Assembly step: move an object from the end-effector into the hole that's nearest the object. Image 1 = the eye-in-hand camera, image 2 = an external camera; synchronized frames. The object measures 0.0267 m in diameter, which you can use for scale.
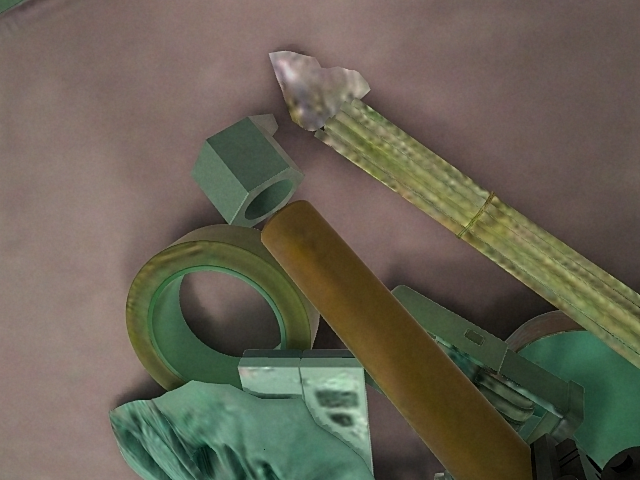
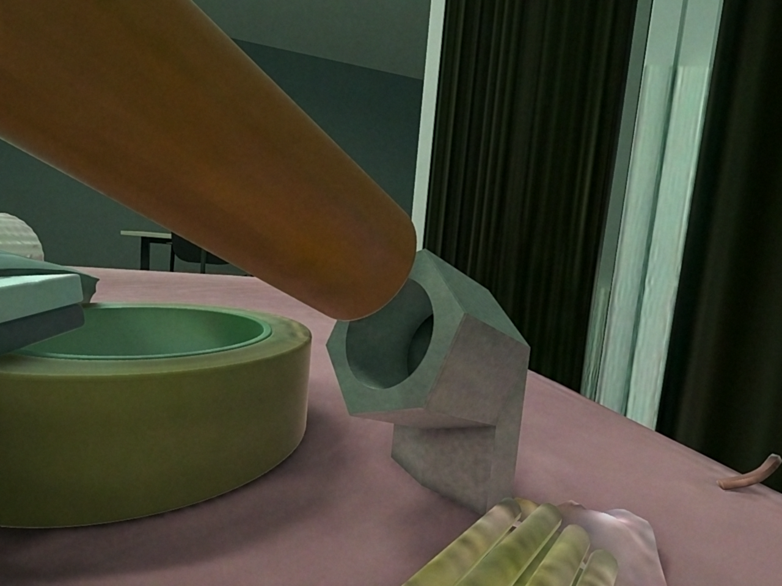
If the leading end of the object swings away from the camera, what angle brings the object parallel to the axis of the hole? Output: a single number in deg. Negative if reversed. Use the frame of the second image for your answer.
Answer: -3
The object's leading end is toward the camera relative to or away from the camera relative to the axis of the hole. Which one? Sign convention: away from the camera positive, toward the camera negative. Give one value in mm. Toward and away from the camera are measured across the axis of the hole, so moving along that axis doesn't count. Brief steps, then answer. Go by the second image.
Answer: The second image: leading end at [366, 264], hole at [386, 330]
The first image: leading end at [284, 220], hole at [269, 199]
Let g be the gap along the axis, d the offset away from the second image's camera, and s the offset downward in the second image
s ≈ -11.6 mm
In the second image it looks 9.1 mm out along the axis: 0.7 g + 0.71 d + 0.06 s = 9.1
In the first image it looks -0.4 mm across the axis (right is positive): -0.98 d + 0.21 s = -0.4
Solving: g = 16.1 mm, d = -2.1 mm
=> -2.1
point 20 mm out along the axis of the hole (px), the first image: [295, 232]
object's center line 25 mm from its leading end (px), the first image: [321, 263]
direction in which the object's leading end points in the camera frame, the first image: [-0.62, -0.71, 0.32]
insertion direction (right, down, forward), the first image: [-0.62, -0.76, 0.21]
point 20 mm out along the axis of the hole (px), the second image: [322, 305]
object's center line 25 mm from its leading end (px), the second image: [275, 196]
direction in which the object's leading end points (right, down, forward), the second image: [0.56, 0.40, 0.72]
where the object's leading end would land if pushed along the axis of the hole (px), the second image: [412, 288]
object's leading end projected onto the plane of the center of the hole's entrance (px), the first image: [262, 193]
